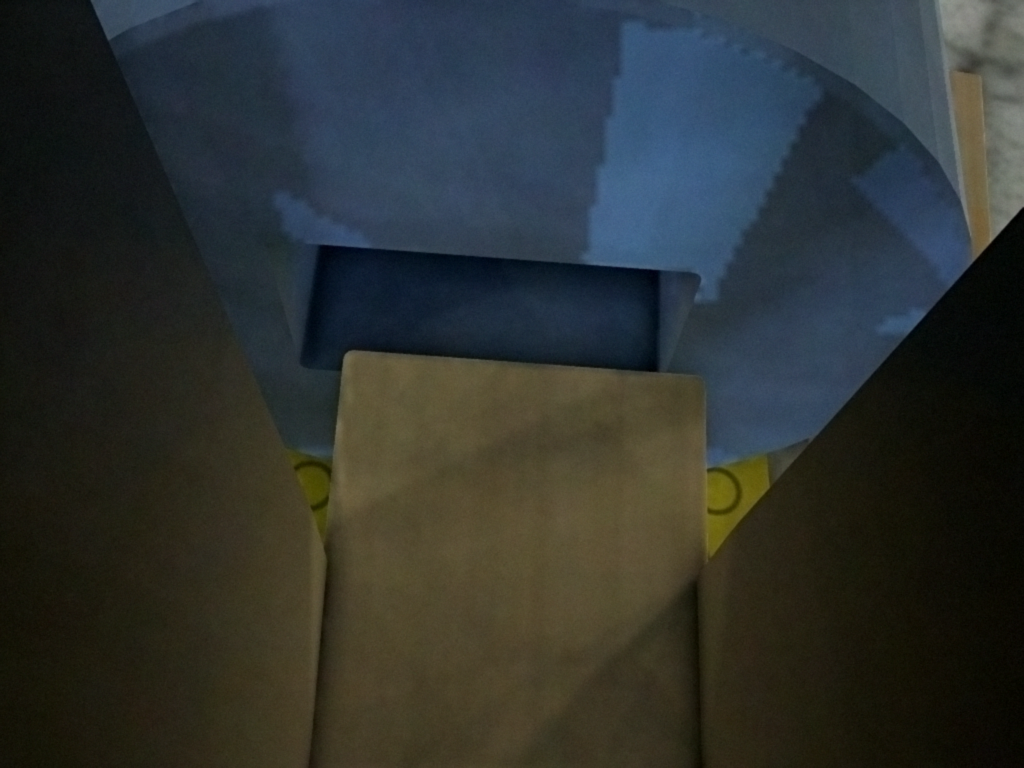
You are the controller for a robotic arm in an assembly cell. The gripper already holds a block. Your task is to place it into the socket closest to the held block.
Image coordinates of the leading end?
x=517, y=394

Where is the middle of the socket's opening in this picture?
x=482, y=325

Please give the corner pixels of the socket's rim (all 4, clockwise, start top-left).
x=264, y=240, x=704, y=273, x=657, y=394, x=300, y=368

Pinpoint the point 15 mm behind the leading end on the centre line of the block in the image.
x=508, y=595

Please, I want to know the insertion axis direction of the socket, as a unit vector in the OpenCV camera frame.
[0.06, -0.90, 0.43]

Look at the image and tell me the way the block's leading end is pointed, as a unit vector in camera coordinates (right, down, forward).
[0.05, -0.94, 0.34]

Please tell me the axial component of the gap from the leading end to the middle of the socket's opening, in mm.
6.0

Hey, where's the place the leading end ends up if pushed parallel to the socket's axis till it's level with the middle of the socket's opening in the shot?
x=522, y=324

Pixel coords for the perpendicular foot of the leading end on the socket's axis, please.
x=476, y=395

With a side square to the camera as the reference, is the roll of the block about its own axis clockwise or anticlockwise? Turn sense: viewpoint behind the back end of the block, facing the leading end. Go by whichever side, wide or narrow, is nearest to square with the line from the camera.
Clockwise

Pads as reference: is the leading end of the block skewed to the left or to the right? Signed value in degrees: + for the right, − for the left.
1

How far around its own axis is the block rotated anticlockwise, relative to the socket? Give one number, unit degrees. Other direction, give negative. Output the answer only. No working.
-3

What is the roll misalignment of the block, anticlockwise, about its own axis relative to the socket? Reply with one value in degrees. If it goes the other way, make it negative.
-3

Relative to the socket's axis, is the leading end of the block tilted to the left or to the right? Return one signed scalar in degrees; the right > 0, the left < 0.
-1

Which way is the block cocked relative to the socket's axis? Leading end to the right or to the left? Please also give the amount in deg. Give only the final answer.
1° left

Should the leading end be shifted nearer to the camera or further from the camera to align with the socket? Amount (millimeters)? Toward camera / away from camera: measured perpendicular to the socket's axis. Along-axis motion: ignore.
0.7 mm further

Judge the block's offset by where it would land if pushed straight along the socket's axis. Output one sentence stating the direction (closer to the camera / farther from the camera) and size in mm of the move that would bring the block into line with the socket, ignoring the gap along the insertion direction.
Move it 0.7 mm farther from the camera.

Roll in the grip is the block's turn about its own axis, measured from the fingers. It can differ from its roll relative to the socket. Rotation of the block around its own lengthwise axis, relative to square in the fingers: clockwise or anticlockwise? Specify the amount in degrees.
1° clockwise

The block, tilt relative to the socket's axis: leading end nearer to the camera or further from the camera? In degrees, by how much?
5° nearer

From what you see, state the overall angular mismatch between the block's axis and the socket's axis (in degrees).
6
